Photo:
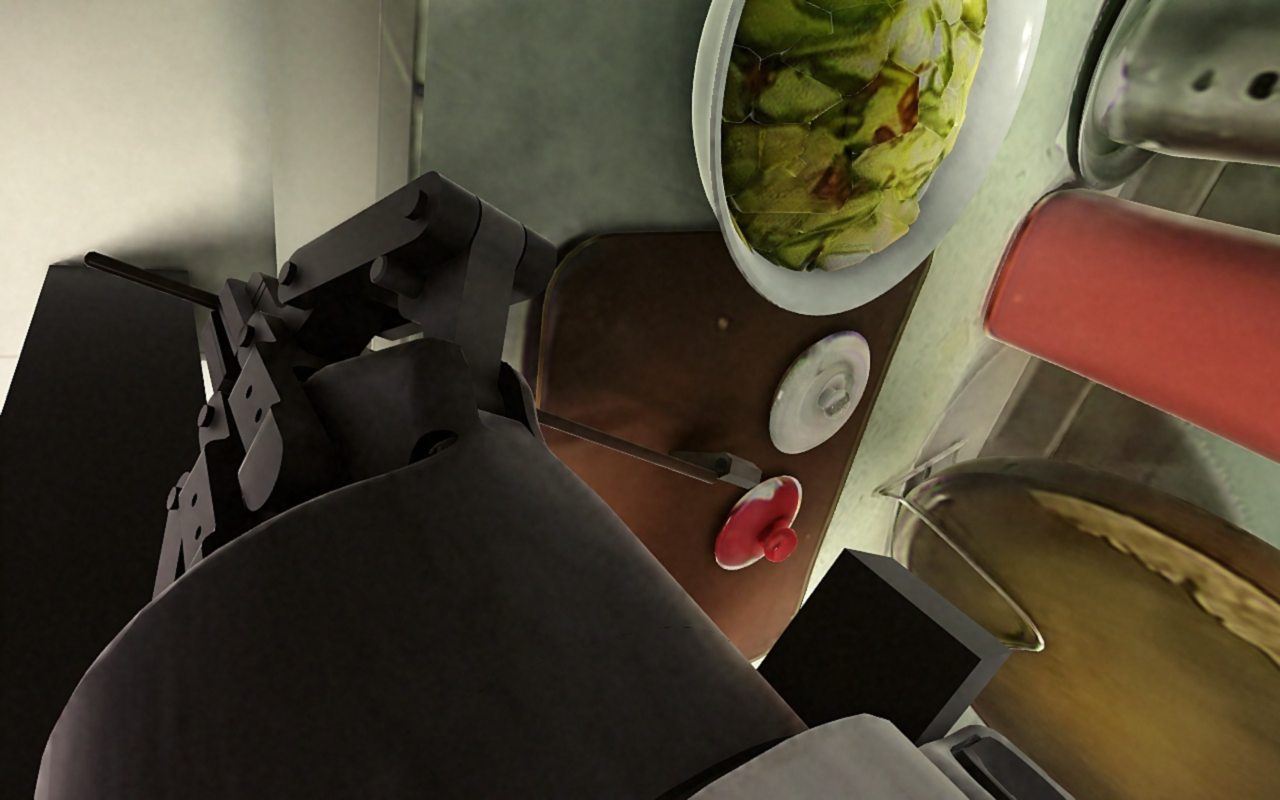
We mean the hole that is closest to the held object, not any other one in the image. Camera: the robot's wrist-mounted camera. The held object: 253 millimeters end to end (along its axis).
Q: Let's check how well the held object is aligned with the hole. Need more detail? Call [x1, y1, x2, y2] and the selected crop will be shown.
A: [660, 440, 760, 540]
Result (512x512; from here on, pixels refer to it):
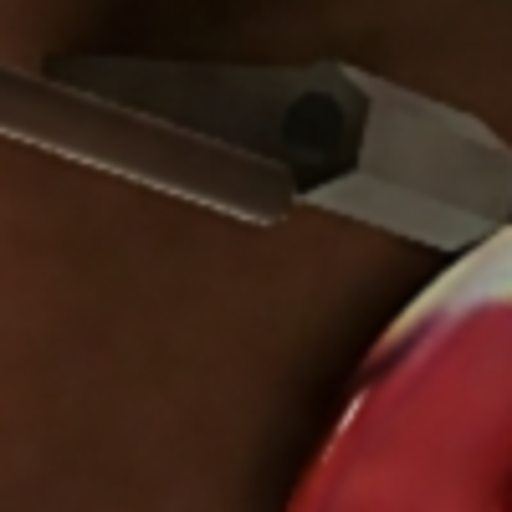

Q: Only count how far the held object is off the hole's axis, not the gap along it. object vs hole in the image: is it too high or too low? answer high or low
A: low

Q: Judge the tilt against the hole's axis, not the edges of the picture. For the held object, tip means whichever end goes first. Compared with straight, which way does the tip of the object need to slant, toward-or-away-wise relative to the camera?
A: Away from the camera

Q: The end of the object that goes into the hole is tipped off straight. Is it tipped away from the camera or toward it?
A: toward
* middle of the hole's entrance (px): (312,127)
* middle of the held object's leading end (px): (281,197)
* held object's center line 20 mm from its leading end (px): (158,153)
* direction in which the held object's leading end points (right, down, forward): [0.68, 0.30, 0.67]
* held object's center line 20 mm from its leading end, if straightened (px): (166,157)
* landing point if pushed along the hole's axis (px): (290,200)
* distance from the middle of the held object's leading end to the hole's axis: 8 mm
